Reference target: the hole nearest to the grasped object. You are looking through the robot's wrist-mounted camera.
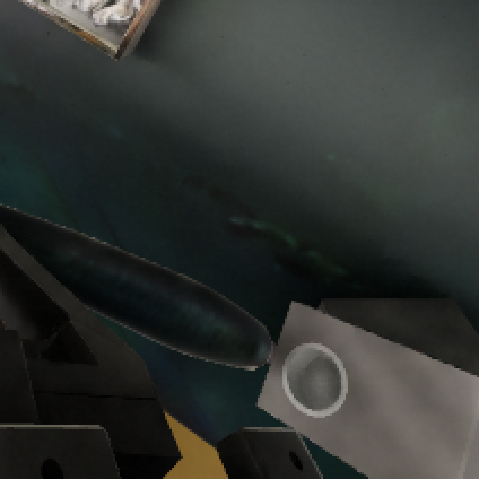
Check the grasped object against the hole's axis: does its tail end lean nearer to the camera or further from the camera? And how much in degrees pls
further, 1 deg
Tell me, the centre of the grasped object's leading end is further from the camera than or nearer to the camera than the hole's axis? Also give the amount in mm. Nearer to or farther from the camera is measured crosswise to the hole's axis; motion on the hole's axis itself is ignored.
further, 13.5 mm
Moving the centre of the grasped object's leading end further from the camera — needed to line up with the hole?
no
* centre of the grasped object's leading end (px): [266, 351]
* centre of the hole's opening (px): [313, 378]
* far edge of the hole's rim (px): [287, 367]
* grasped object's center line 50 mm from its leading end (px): [180, 312]
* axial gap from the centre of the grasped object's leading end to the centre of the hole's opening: 10.6 mm
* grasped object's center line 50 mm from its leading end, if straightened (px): [180, 314]
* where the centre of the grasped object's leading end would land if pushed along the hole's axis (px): [282, 358]
